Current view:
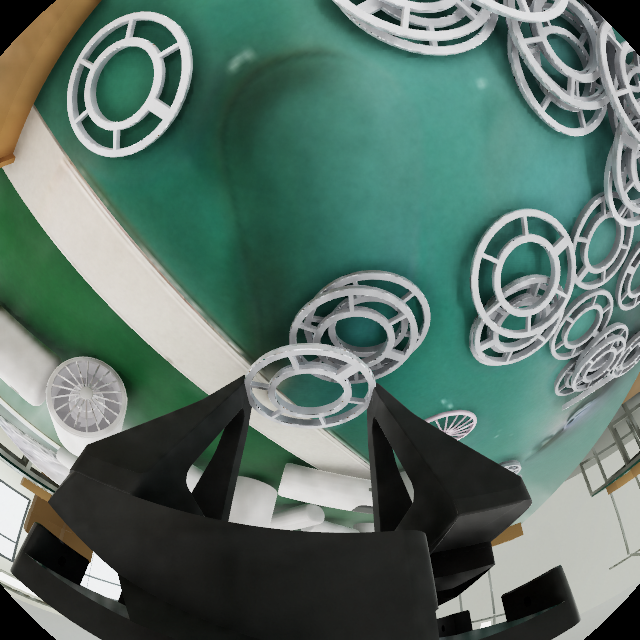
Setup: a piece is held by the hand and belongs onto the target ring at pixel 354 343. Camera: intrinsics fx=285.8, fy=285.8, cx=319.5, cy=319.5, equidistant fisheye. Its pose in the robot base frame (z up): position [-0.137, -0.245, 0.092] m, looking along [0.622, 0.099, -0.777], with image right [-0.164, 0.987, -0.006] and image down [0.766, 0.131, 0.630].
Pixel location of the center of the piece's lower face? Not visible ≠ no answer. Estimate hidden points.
(309, 387)
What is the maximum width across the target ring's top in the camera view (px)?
130 px
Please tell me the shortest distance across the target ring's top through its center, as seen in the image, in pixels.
95 px
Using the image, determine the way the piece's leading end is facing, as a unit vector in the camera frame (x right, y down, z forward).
[-0.02, -0.63, 0.78]
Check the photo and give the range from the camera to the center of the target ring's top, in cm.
11.5 cm
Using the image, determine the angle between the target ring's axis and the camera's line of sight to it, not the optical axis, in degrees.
44°
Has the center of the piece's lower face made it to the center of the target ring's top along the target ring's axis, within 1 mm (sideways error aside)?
no
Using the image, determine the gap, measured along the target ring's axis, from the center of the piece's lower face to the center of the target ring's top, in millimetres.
12 mm
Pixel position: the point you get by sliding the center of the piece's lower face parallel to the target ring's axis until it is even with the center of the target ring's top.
(310, 365)
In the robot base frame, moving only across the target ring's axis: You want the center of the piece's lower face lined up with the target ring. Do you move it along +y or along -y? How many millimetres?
+y, 15 mm
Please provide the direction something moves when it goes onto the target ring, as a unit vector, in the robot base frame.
[0.00, 0.00, -1.00]
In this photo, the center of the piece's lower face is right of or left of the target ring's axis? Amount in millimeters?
left, 19 mm
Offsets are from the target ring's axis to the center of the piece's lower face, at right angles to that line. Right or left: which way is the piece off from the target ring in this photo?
It's off to the left.
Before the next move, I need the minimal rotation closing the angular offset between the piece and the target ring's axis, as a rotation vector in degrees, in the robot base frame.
[1, 1, 0]
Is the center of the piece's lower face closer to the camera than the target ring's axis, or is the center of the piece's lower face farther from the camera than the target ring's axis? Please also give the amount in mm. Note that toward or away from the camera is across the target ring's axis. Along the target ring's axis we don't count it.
farther, 12 mm
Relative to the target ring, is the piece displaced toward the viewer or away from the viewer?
Away from the viewer
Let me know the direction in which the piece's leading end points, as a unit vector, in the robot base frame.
[0.01, -0.02, -1.00]
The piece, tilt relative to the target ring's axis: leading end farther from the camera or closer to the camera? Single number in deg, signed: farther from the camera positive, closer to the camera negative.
0
